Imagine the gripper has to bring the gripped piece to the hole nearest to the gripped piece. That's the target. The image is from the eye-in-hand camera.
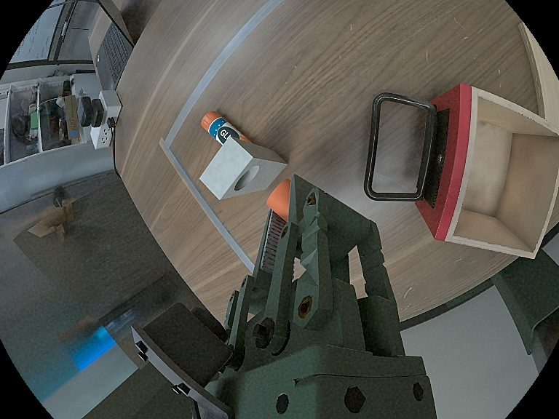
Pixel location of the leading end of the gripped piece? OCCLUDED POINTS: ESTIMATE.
(277, 191)
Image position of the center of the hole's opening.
(247, 178)
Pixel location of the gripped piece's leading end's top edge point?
(288, 178)
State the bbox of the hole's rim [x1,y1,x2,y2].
[234, 165, 259, 190]
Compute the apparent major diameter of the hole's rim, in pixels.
34
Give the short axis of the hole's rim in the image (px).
10
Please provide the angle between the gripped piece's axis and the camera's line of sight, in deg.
78
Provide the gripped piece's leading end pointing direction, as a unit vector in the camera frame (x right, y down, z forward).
[-0.75, -0.65, 0.16]
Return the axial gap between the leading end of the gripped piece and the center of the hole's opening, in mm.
26.1
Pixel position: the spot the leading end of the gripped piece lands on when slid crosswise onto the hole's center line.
(269, 200)
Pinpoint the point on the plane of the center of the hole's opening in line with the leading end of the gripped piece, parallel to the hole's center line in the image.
(254, 170)
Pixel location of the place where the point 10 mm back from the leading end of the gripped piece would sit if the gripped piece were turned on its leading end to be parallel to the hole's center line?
(286, 200)
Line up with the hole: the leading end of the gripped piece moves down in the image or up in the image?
down
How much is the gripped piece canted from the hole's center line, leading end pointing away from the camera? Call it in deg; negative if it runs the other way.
4
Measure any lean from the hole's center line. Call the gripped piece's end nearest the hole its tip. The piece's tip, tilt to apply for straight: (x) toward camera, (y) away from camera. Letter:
x
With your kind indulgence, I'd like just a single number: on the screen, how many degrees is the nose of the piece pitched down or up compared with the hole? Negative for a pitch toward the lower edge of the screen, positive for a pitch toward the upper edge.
-3°
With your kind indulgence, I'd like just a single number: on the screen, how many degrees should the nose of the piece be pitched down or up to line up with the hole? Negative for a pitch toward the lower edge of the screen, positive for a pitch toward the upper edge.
+3°
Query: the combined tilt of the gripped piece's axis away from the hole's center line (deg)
5
